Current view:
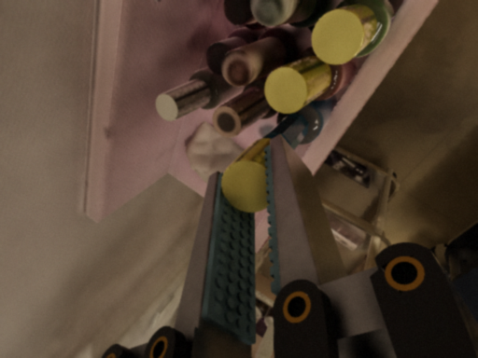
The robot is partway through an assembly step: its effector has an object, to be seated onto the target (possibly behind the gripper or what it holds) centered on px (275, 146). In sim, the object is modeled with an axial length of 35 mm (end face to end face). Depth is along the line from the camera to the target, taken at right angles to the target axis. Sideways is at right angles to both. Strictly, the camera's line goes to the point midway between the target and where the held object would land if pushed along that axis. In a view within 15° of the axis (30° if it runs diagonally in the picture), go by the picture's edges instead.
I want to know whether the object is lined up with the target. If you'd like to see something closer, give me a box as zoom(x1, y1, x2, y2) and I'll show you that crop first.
zoom(220, 80, 350, 210)
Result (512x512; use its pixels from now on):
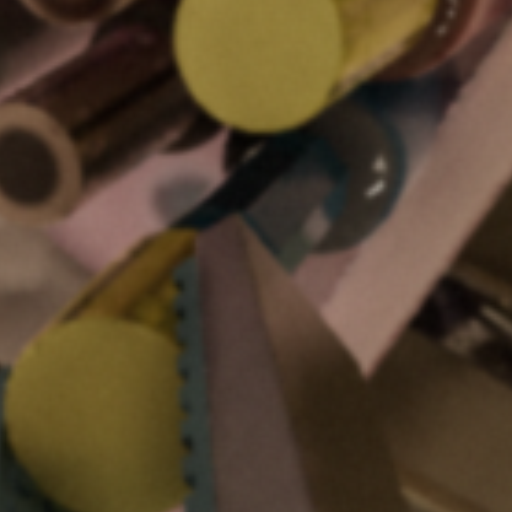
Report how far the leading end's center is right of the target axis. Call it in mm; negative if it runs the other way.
1.4
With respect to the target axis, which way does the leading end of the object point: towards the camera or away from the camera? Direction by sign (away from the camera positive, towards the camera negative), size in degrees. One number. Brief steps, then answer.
Leading end at [184, 316]
30 mm back along its center line: [121, 404]
If it were straight, that would be at [67, 443]
The difference has a component of 58.7 px towards the camera
At about 7.84 px/mm, that's 58.7 / 7.84 = 7.5 mm
Its back end leans asin(7.5 / 30) = 14° that way, so its leading end points away from the camera
So: 14
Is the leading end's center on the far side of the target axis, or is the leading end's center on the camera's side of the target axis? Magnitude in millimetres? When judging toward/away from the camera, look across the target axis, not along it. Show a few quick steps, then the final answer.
Leading end at [184, 316], target at [219, 263]
Gap along the axis ≈ 17.2 mm
Pushed straight on, it lands at [236, 260]
Its miss has a component of 14.2 px towards the camera
Scale that way ≈ 6.78 px/mm
Offset = 14.2 / 6.78 = 2.1 mm
So: camera's side, 2.1 mm
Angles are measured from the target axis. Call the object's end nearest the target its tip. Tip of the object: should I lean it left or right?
Right.
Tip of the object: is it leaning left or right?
Left.
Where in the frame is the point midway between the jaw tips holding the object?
[156, 394]
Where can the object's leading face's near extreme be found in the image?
[244, 251]
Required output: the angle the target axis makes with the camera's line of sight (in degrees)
31 degrees
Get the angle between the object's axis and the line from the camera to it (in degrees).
20 degrees
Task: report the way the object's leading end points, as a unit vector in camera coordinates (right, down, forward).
[0.28, -0.33, 0.90]
